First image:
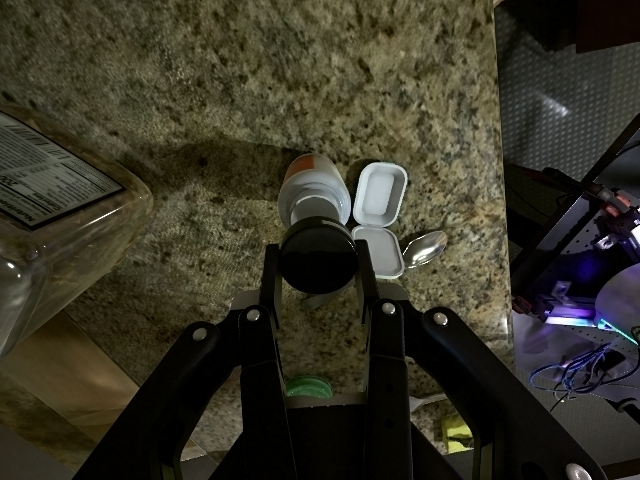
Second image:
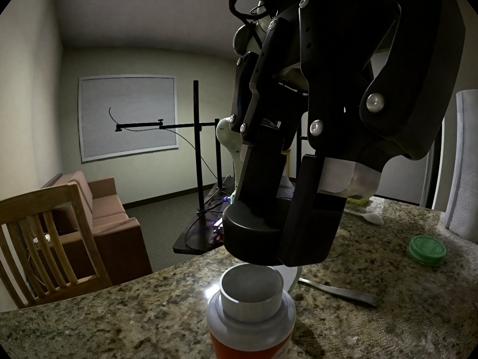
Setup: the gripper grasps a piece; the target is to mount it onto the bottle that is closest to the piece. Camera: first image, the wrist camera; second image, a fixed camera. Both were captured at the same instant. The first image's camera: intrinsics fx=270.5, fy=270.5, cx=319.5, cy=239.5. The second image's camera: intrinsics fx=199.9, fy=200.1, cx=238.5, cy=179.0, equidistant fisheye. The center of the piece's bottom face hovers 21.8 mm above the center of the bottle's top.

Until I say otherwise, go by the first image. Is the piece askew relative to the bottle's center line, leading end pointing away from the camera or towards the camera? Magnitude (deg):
2 degrees towards
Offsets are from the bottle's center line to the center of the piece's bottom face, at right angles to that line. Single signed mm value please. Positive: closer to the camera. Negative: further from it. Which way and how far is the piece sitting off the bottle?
-8
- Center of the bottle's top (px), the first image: (315, 220)
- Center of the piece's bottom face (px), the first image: (317, 249)
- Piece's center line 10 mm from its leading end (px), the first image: (318, 259)
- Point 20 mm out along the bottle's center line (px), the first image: (316, 234)
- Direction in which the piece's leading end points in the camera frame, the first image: [-0.04, -0.46, 0.89]
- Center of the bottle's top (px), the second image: (251, 281)
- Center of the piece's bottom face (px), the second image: (267, 239)
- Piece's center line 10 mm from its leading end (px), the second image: (268, 220)
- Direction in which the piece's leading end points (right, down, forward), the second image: [0.01, 0.97, 0.23]
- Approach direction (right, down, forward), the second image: [0.03, 0.97, 0.24]
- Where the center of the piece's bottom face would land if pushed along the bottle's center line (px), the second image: (265, 275)
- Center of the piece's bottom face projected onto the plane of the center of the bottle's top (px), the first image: (316, 233)
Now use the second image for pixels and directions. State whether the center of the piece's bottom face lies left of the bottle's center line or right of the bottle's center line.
Right
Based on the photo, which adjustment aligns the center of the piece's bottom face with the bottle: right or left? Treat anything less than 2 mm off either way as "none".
Left
